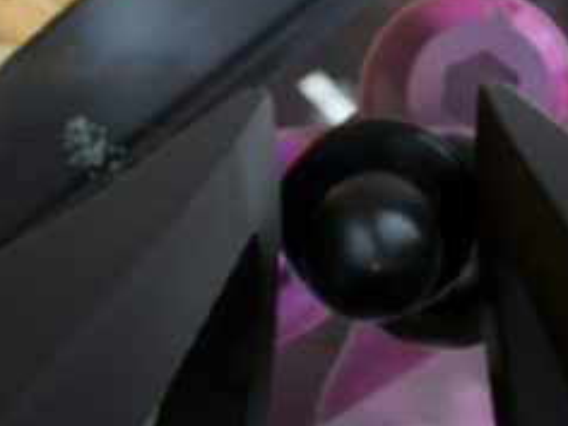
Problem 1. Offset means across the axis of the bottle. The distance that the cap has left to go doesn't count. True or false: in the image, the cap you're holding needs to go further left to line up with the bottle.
False
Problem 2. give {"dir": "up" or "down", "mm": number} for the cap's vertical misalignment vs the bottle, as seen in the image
{"dir": "up", "mm": 10.2}
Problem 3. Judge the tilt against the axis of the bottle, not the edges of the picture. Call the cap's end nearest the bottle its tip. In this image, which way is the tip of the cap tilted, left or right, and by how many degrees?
Left, 3.8 degrees
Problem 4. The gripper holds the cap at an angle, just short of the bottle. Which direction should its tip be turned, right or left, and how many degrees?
Right, 3.8 degrees
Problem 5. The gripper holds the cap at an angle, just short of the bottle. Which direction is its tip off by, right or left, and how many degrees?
Left, 3.8 degrees
